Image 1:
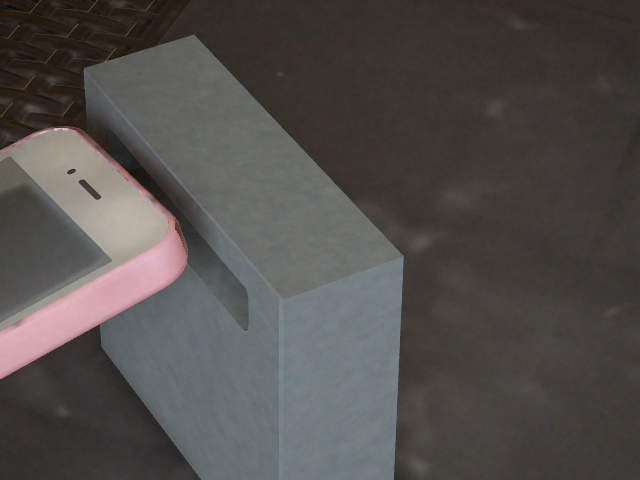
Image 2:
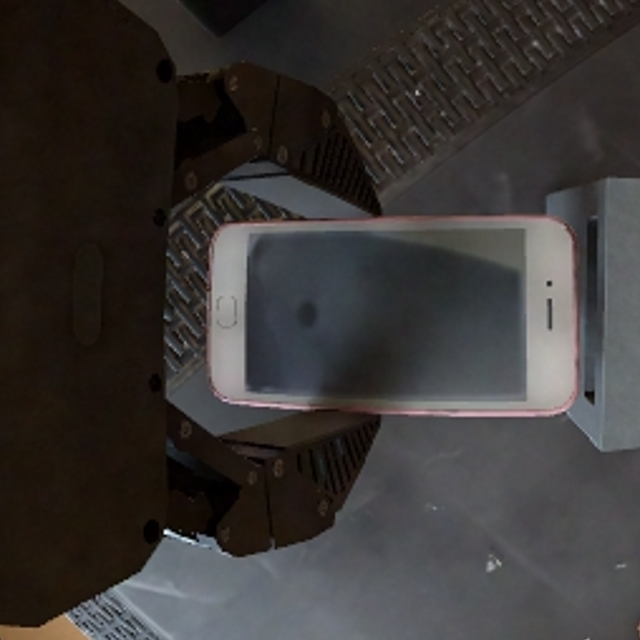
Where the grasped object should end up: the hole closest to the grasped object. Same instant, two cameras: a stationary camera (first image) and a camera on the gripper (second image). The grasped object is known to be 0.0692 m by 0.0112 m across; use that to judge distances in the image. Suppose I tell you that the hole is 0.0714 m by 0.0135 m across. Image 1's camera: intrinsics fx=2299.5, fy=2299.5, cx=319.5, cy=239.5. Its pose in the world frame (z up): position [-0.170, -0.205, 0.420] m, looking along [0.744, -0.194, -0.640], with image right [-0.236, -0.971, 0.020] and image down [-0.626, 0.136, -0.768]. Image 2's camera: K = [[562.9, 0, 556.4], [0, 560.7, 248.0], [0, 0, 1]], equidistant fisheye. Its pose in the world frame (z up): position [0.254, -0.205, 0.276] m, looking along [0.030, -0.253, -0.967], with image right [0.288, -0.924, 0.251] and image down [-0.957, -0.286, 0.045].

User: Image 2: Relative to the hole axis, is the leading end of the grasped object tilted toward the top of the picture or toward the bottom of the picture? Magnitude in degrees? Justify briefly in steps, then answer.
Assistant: Leading end at (578,314)
50 mm back along its center line: (434,315)
If it were straight, that would be at (432,316)
The difference has a component of 1.3 px toward the top of the picture
At about 2.93 px/mm, that's 1.3 / 2.93 = 0.4 mm
Its rear end leans asin(0.4 / 50) = 0° that way
Answer: 0°

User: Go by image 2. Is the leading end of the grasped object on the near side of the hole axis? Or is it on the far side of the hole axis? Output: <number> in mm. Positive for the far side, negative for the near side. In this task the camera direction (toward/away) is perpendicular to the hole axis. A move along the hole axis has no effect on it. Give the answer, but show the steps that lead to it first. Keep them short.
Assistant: Image 2: leading end at (578,314), hole at (591,311)
Image 1: leading end at (134,186), hole at (175,227)
Let g be the gap along the axis, d the offset away from image 2's camera, and s the offset downward in image 2
s ≈ 0.8 mm
In image 2 it looks 4.4 mm out along the axis: 0.95 g + 0.31 d = 4.4
In image 1 it looks -11.9 mm across the axis (down is positive): 0.84 d + 0.55 s = -11.9
Solving: g = 9.4 mm, d = -14.7 mm
Answer: -14.7

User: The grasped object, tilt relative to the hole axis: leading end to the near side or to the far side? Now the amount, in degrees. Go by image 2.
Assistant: near side, 12°

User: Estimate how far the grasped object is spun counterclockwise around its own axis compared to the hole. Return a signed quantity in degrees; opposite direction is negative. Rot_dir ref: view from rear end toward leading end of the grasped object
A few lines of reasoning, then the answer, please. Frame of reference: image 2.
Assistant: Across its leading end, its midline runs from (576,232) to (579,397)
Matched to the hole, that would run from (577,231) to (578,394)
So it's rolled about 10° counterclockwise
Answer: 10
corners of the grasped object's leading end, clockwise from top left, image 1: (76,120), (182,219), (196,257), (90,156)
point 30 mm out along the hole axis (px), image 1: (59,267)
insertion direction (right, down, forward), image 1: [0.87, -0.31, 0.39]
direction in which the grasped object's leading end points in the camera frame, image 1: [0.84, -0.47, 0.27]
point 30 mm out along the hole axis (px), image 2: (512,313)
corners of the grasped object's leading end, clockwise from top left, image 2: (577,229), (581,398), (578,395), (575,234)
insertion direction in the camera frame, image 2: [0.97, 0.01, 0.25]
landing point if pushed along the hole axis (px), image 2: (604,313)
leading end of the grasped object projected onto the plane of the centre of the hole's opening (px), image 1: (171,174)

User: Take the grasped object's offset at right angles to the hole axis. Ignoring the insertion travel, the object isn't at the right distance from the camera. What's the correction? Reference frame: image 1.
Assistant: Move it farther from the camera.
